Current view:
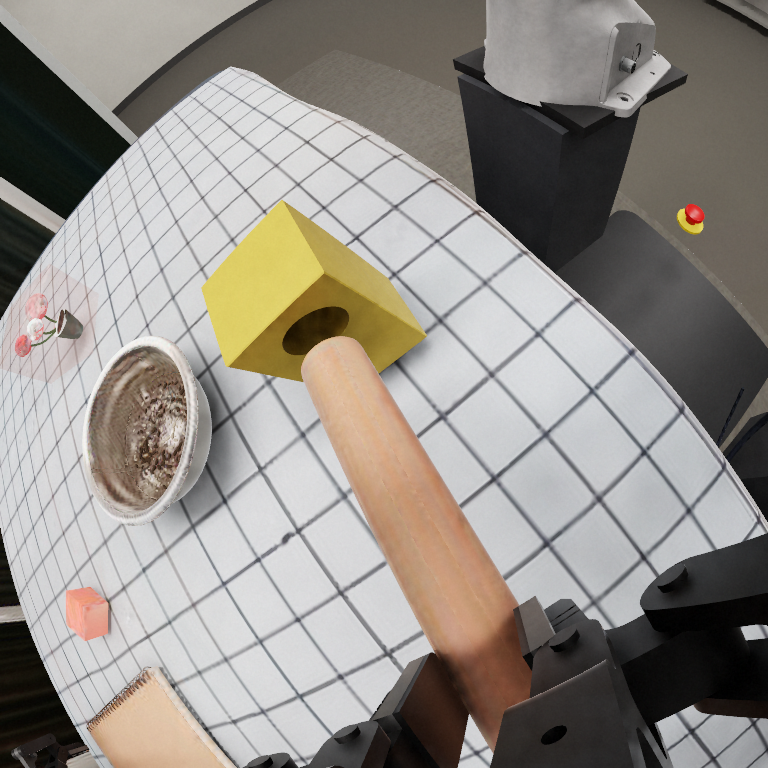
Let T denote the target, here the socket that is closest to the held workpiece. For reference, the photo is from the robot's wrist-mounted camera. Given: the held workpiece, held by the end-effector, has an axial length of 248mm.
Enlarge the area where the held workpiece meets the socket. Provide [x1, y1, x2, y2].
[200, 190, 530, 520]
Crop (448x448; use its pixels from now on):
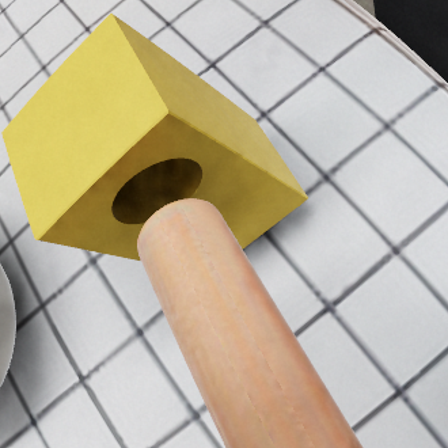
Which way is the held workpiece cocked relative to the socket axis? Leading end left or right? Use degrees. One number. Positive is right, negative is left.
0
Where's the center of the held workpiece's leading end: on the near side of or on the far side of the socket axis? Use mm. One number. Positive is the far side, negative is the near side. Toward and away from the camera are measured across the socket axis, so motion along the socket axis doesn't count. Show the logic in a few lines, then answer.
Leading end at (175, 228), socket at (157, 192)
Gap along the axis ≈ 18.2 mm
Pushed straight in, it lands at (152, 183)
Its miss has a component of 10.8 px to the near side
Scale that way ≈ 1.68 px/mm
Offset = 10.8 / 1.68 = 6.4 mm
=> -6.4
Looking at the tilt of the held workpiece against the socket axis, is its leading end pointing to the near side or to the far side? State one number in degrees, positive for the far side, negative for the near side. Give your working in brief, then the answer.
If it were straight, the held workpiece would be seen about 62° from end-on
It's seen about 47° from end-on
Its rear end leans 62 - 47 = 15° to the near side, so its leading end points to the far side
=> 15
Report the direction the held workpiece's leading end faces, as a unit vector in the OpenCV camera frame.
[-0.42, -0.70, 0.58]
